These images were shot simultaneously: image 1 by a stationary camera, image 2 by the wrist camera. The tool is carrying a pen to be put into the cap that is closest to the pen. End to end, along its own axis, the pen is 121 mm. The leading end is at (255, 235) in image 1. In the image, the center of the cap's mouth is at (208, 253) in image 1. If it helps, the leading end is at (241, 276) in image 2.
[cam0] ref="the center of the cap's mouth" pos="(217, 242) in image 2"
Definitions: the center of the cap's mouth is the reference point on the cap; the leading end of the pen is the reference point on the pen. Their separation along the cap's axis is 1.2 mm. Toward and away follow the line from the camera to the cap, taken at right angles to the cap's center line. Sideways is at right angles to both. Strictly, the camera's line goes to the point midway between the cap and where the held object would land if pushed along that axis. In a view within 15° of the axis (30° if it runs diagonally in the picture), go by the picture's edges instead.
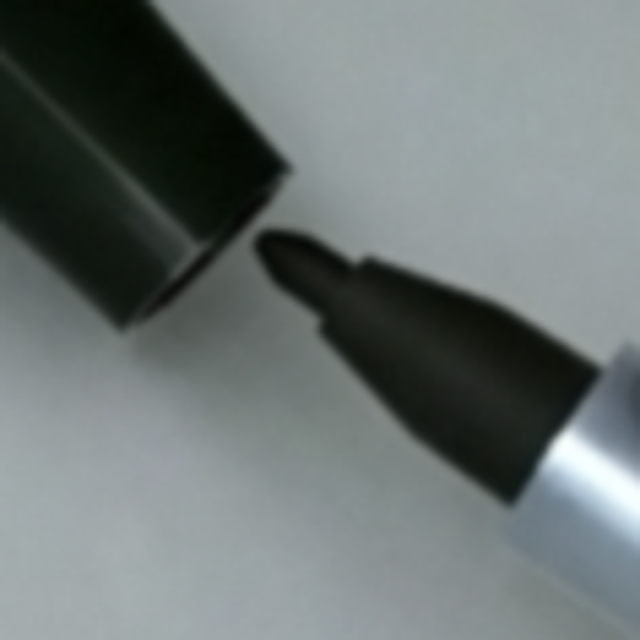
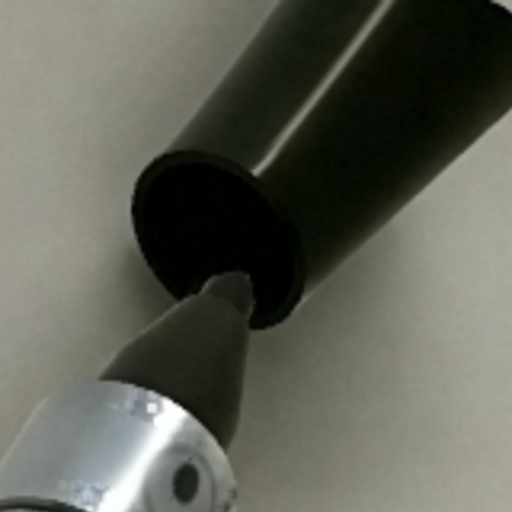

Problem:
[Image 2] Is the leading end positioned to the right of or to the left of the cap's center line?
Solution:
right
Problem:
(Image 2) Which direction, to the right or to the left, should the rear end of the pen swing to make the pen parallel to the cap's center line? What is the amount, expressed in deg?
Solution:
left, 9°
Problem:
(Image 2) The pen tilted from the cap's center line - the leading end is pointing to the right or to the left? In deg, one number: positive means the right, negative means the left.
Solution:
-9
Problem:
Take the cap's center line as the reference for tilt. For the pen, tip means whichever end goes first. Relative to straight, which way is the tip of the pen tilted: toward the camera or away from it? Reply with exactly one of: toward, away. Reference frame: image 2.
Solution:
away
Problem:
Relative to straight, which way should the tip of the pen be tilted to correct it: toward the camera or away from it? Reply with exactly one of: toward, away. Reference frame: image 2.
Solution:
toward
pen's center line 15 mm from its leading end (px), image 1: (446, 364)
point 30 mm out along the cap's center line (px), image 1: (530, 589)
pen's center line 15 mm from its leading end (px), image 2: (173, 395)
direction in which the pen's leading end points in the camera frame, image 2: [0.35, -0.69, 0.63]
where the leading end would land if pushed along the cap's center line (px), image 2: (249, 267)
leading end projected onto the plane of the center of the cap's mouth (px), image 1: (242, 221)
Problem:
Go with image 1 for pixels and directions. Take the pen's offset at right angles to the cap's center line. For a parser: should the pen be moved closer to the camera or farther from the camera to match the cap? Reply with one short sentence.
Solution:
It should be moved closer to the camera.
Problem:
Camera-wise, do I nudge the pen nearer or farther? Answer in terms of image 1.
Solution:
nearer
